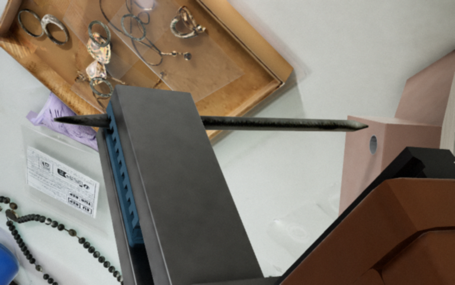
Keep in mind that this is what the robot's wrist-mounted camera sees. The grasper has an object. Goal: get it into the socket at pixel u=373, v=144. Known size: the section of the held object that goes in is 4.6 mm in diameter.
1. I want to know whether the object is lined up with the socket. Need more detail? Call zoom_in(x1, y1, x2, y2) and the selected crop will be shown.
zoom_in(270, 60, 430, 220)
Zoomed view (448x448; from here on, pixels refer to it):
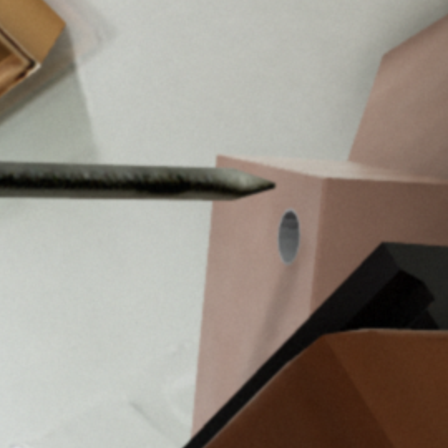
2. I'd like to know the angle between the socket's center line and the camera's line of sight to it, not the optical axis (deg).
67.5
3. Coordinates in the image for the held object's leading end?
(273, 185)
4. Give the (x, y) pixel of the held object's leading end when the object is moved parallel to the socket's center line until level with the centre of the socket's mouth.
(335, 188)
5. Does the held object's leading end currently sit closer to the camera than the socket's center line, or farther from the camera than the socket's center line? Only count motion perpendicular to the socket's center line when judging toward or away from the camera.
Closer
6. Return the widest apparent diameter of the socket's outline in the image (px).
52
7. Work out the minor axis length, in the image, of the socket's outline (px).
21
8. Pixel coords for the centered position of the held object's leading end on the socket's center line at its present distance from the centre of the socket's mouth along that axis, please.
(230, 233)
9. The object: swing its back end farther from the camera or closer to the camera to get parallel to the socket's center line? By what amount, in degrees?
26.4 deg farther
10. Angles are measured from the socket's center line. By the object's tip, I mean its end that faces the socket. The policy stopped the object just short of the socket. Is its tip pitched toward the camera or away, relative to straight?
Its tip is pitched away from the camera.
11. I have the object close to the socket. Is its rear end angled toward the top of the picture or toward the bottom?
Bottom
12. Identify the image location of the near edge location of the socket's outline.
(299, 237)
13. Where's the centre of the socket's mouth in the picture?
(288, 236)
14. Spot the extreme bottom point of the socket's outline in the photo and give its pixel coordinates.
(287, 263)
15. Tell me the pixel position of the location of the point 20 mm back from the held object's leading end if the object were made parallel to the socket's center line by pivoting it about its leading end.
(136, 177)
